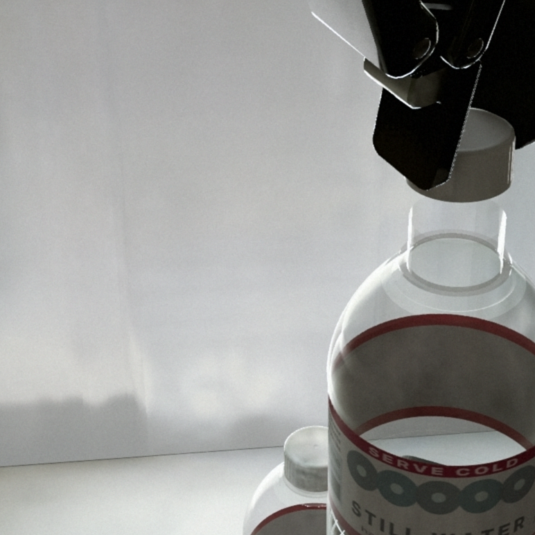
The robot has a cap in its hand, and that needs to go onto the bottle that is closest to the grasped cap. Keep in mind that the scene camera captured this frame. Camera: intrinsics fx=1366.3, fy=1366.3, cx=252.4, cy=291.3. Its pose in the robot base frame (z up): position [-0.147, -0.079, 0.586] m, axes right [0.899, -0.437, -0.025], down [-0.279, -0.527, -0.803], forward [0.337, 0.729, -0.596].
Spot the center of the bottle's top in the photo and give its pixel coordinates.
(454,258)
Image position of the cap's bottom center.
(458,175)
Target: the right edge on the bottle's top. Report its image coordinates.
(512,262)
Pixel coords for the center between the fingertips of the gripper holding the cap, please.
(452,146)
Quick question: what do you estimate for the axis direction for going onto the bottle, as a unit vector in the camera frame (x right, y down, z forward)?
[0.03, 0.80, 0.60]
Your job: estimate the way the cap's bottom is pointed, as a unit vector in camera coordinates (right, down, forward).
[0.04, 0.83, 0.56]
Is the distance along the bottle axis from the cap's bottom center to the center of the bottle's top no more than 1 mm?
No
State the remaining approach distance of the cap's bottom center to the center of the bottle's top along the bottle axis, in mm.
17 mm
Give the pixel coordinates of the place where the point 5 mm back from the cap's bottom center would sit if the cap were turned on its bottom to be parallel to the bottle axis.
(459,158)
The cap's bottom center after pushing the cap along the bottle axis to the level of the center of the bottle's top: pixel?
(454,230)
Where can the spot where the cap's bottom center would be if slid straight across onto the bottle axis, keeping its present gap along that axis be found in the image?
(459,203)
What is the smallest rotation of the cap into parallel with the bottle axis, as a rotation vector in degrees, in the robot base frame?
[3, 0, 0]
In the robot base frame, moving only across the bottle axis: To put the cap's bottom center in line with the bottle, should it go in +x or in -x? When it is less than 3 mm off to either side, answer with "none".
-x
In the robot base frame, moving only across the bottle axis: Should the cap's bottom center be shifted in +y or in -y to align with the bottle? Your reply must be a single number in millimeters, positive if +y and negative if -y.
-11
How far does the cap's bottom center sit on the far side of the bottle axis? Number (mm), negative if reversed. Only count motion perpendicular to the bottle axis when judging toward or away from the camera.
13
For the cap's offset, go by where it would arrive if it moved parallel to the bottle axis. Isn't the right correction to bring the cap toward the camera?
Yes
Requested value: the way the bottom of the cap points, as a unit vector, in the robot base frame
[0.00, -0.05, -1.00]
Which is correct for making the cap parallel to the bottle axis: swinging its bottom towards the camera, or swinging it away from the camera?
Away
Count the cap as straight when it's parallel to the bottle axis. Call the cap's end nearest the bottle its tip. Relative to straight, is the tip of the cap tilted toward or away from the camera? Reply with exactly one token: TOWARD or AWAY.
TOWARD
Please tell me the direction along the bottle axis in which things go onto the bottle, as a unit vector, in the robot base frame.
[0.00, 0.00, -1.00]
